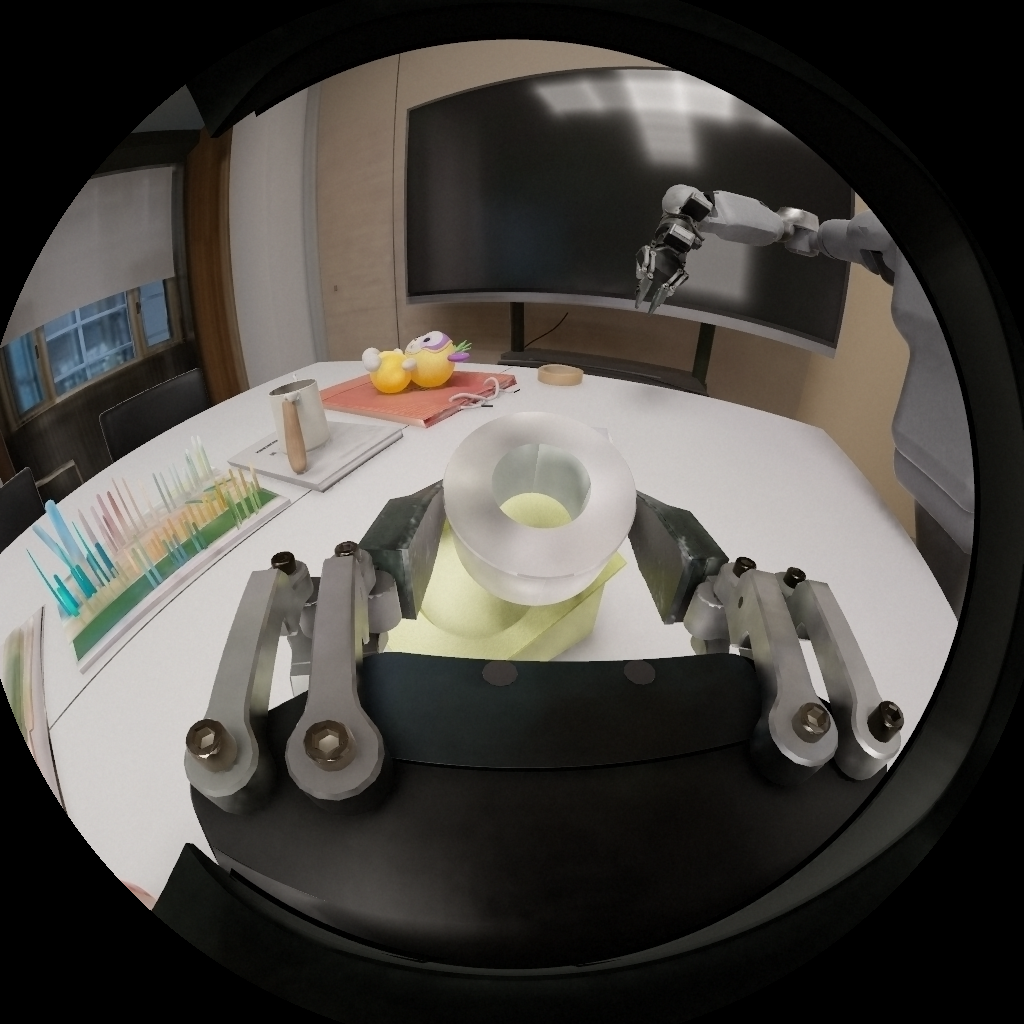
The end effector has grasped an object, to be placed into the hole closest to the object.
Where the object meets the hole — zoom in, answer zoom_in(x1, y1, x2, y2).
zoom_in(270, 350, 690, 770)
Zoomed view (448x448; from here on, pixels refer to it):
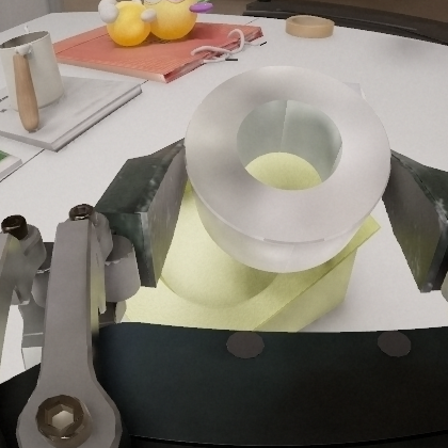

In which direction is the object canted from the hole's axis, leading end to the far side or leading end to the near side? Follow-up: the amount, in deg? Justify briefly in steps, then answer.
If it were straight, the object would be seen about 22° from end-on
It's seen about 26° from end-on
Its tail end leans 26 - 22 = 4° to the far side, so its leading end points to the near side
Answer: Near side, 4°

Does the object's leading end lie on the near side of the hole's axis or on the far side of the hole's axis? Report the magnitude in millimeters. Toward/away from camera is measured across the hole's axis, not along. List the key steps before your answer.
Leading end at x=280, y=189, hole at x=216, y=234
Gap along the axis ≈ 34.2 mm
Pushed straight in, it lands at x=273, y=216
Its miss has a component of 19.1 px to the far side
Scale that way ≈ 2.16 px/mm
Offset = 19.1 / 2.16 = 8.8 mm
Answer: Far side, 8.8 mm

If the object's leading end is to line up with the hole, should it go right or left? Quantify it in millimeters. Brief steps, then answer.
Leading end at x=280, y=189, hole at x=216, y=234
Gap along the axis ≈ 34.2 mm
Pushed straight in, it lands at x=273, y=216
Its miss has a component of 56.7 px right
Scale that way ≈ 2.25 px/mm
Offset = 56.7 / 2.25 = 25.2 mm
Answer: Left, 25.2 mm
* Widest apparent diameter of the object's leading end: 169 px
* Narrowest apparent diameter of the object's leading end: 152 px
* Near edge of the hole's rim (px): x=213, y=307
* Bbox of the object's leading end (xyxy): [195, 119, 363, 272]
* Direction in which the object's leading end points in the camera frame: [-0.03, 0.47, 0.88]
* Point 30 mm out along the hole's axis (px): x=211, y=214
